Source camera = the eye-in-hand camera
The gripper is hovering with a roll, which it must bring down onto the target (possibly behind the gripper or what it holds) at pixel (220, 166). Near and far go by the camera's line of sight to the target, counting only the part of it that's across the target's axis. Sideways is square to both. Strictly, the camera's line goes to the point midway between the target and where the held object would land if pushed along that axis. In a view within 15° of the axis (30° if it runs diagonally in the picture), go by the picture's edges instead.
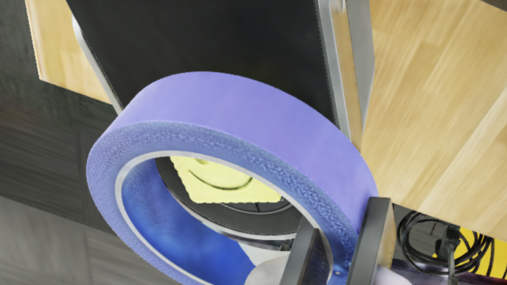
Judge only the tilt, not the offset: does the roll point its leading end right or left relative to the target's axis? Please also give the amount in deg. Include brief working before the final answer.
Leading end at (246, 189)
20 mm back along its center line: (226, 229)
If it were straight, that would be at (230, 227)
The difference has a component of 3.2 px left
At about 2.81 px/mm, that's 3.2 / 2.81 = 1.1 mm
Its tail end leans asin(1.1 / 20) = 3° that way, so its leading end points right
Answer: 3° right
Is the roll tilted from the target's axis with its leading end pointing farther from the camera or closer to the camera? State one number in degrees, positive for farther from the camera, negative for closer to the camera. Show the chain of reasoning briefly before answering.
Leading end at (246, 189)
20 mm back along its center line: (226, 229)
If it were straight, that would be at (230, 227)
The difference has a component of 3.5 px farther from the camera
At about 1.72 px/mm, that's 3.5 / 1.72 = 2.0 mm
Its tail end leans asin(2.0 / 20) = 6° that way, so its leading end points closer to the camera
Answer: -6
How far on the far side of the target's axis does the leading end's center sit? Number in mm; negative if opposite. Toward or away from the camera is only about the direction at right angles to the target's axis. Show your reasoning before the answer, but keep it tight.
Leading end at (246, 189), target at (220, 166)
Gap along the axis ≈ 36.1 mm
Pushed straight on, it lands at (269, 133)
Its miss has a component of 50.6 px closer to the camera
Scale that way ≈ 1.59 px/mm
Offset = 50.6 / 1.59 = 31.8 mm
Answer: -31.8
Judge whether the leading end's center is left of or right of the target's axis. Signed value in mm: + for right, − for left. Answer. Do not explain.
14.2
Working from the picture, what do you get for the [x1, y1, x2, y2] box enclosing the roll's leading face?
[122, 70, 380, 268]
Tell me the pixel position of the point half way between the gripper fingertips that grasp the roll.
(353, 214)
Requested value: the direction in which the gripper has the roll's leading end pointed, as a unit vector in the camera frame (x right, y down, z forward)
[0.30, -0.74, 0.60]
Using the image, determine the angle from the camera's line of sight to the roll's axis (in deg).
53
